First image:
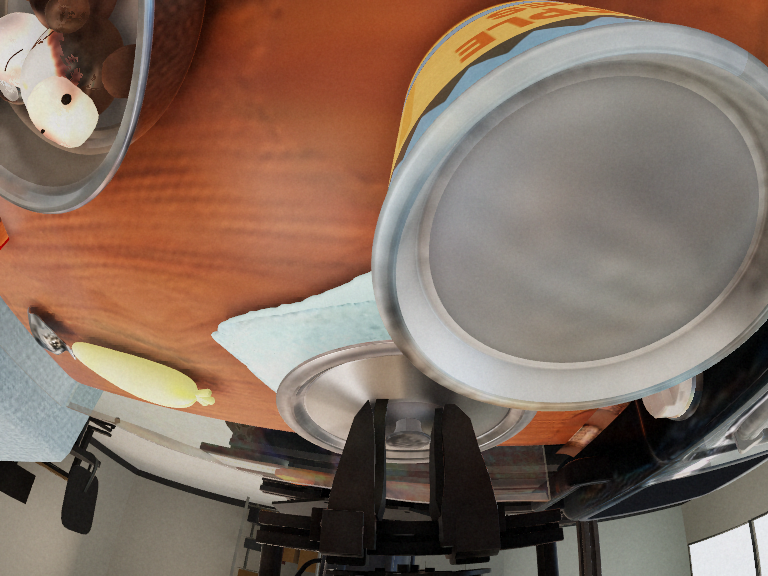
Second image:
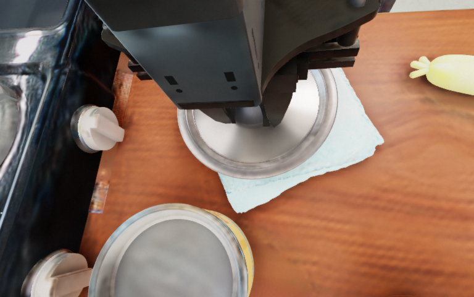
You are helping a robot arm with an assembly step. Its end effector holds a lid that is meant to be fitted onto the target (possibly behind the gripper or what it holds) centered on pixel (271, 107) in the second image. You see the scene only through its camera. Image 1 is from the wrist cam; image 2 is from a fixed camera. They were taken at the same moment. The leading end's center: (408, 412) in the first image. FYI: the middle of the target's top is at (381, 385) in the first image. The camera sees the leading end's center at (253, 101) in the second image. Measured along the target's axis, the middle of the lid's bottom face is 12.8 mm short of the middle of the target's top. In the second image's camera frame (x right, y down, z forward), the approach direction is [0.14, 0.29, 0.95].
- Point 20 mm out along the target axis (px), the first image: (376, 429)
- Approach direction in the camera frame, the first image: [0.09, -0.71, 0.70]
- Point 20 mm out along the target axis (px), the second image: (271, 92)
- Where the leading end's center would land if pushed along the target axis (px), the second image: (254, 110)
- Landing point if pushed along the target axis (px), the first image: (410, 384)

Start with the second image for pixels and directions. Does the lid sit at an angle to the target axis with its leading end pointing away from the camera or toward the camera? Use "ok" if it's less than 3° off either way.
ok

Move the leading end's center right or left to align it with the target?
Right

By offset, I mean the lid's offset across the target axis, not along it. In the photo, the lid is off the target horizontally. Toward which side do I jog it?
The right side

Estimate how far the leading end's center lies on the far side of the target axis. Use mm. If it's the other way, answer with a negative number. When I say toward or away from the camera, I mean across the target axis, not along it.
-0.6
